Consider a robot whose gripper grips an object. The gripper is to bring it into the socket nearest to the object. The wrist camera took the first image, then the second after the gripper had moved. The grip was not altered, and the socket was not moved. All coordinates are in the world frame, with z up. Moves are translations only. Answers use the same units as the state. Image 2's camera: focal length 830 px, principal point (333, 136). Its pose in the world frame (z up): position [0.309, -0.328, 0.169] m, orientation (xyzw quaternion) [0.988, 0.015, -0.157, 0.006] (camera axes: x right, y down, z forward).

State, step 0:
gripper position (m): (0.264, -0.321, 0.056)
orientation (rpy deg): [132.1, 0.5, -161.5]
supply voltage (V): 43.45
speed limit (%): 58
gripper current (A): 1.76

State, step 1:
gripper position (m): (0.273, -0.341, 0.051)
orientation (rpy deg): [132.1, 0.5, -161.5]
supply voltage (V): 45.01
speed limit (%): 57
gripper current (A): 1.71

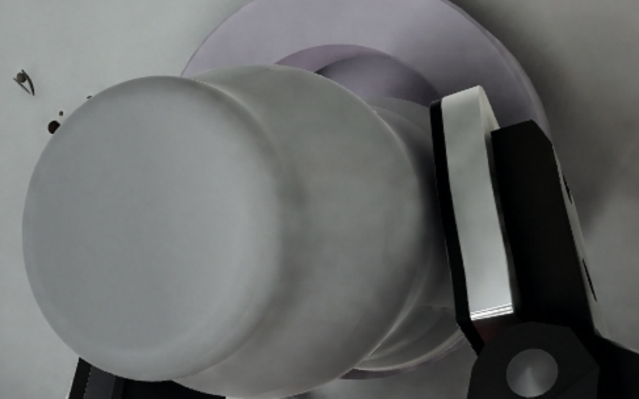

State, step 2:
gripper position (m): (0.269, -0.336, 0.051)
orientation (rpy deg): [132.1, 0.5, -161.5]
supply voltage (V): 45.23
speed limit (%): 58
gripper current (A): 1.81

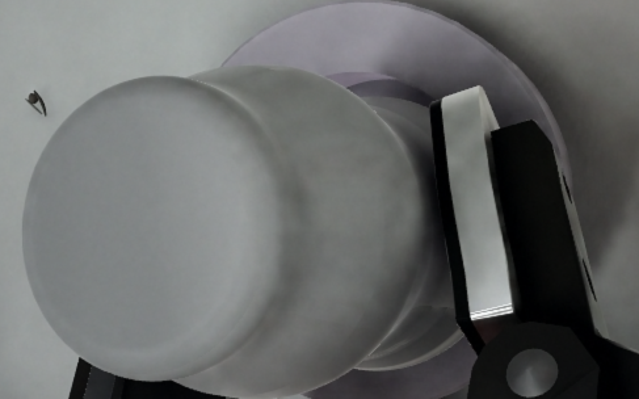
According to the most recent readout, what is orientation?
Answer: [132.1, 0.5, -161.5]
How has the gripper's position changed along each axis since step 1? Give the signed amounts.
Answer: (-0.004, 0.005, 0.000)
